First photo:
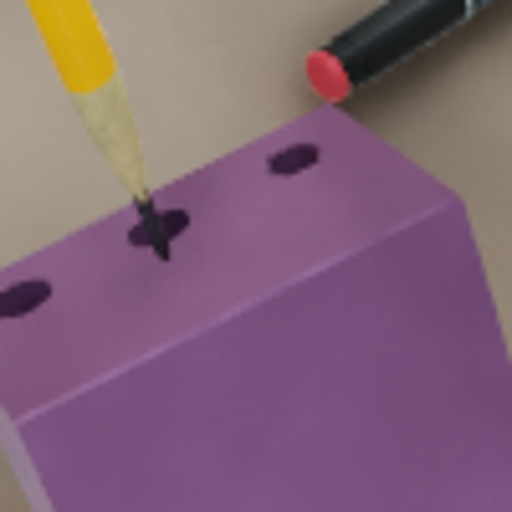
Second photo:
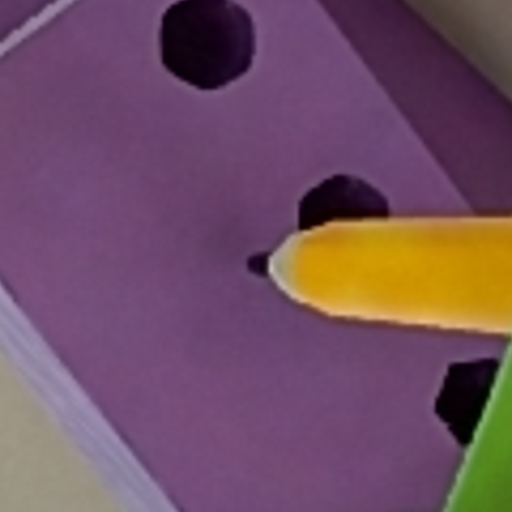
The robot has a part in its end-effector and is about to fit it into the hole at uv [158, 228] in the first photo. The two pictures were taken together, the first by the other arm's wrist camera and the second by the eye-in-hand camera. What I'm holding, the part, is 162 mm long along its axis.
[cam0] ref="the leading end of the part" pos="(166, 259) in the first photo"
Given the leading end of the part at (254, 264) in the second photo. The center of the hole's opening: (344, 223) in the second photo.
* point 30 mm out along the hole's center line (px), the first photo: (70, 26)
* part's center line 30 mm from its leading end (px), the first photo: (78, 49)
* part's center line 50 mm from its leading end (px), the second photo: (430, 272)
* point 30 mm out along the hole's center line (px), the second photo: (443, 222)
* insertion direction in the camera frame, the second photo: [-0.28, 0.02, 0.96]
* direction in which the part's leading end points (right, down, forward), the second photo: [-0.30, 0.02, 0.95]
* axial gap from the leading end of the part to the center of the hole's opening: 0 mm
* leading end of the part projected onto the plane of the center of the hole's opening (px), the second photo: (253, 264)
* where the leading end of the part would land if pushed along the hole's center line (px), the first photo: (167, 260)

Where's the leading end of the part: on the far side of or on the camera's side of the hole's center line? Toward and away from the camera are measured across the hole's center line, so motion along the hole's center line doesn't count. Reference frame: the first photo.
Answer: camera's side

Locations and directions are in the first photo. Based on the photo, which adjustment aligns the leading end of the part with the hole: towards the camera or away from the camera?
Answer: away

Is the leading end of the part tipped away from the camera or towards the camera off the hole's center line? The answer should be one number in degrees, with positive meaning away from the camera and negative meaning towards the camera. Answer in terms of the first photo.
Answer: -1

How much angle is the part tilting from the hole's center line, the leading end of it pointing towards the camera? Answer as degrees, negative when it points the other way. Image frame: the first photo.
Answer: 1

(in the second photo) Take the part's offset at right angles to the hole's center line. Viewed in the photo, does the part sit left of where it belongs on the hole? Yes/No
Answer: Yes

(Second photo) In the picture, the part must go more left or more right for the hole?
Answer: More right
